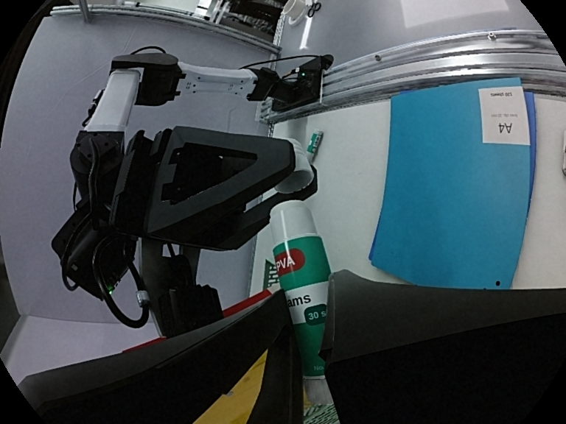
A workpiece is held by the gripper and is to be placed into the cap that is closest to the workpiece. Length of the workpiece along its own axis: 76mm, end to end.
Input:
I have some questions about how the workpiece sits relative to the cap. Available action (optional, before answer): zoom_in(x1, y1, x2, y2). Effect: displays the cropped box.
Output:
zoom_in(170, 120, 430, 380)
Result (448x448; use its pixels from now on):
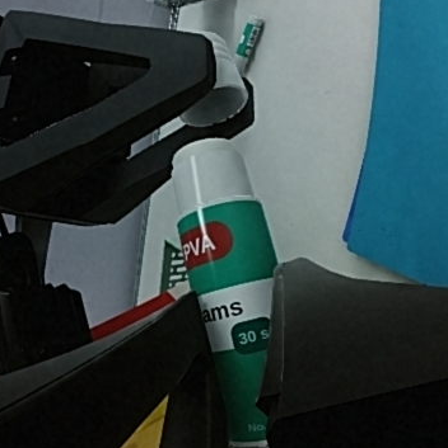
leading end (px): (203, 153)
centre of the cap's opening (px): (214, 106)
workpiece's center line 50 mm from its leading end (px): (256, 366)
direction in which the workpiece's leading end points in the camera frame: [-0.21, -0.88, 0.43]
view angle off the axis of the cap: 59°
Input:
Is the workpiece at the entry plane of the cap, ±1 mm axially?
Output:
no
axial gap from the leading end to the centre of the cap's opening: 15.1 mm
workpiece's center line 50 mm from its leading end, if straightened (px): (271, 361)
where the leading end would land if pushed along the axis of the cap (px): (187, 102)
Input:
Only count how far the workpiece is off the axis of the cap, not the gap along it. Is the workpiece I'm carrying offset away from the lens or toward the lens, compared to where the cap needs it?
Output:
It's offset toward the lens.
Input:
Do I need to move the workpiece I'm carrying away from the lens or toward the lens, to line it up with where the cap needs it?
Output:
I need to move it away from the lens.
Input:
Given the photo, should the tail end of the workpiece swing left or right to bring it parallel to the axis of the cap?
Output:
right
